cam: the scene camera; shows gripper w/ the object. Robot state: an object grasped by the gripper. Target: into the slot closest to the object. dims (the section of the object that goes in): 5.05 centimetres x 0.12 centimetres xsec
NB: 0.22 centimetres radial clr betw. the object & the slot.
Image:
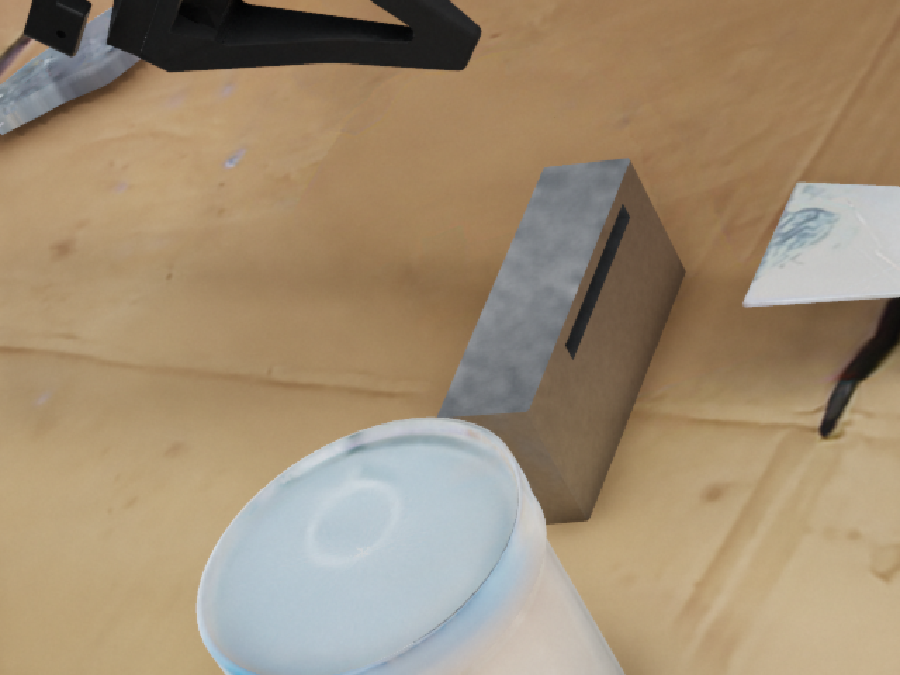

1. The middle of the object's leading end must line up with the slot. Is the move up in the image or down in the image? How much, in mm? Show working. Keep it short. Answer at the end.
Leading end at [769, 243], slot at [598, 280]
Gap along the axis ≈ 52.8 mm
Pushed straight in, it lands at [589, 260]
Its miss has a component of 20.4 px up in the image
Scale that way ≈ 3.75 px/mm
Offset = 20.4 / 3.75 = 5.4 mm
Answer: down, 5.4 mm
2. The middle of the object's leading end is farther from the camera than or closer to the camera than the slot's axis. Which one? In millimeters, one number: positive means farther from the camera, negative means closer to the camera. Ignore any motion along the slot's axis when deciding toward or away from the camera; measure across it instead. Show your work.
Leading end at [769, 243], slot at [598, 280]
Gap along the axis ≈ 52.8 mm
Pushed straight in, it lands at [589, 260]
Its miss has a component of 7.3 px closer to the camera
Scale that way ≈ 1.72 px/mm
Offset = 7.3 / 1.72 = 4.2 mm
Answer: -4.2
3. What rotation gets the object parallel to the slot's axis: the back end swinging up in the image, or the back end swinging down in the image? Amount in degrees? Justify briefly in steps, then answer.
Leading end at [769, 243]
30 mm back along its center line: [881, 243]
If it were straight, that would be at [877, 233]
The difference has a component of 10.5 px down in the image
At about 3.94 px/mm, that's 10.5 / 3.94 = 2.7 mm
Its back end leans asin(2.7 / 30) = 5° that way, so its leading end points up in the image
Answer: up, 5°
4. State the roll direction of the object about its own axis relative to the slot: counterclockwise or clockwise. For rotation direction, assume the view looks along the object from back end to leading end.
clockwise
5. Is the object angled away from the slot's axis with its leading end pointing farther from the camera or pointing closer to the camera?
closer
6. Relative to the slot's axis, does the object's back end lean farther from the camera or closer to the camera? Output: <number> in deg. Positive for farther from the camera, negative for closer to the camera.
4
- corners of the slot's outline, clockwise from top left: [622, 202], [630, 217], [573, 360], [565, 345]
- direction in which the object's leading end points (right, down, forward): [-0.90, -0.01, 0.43]
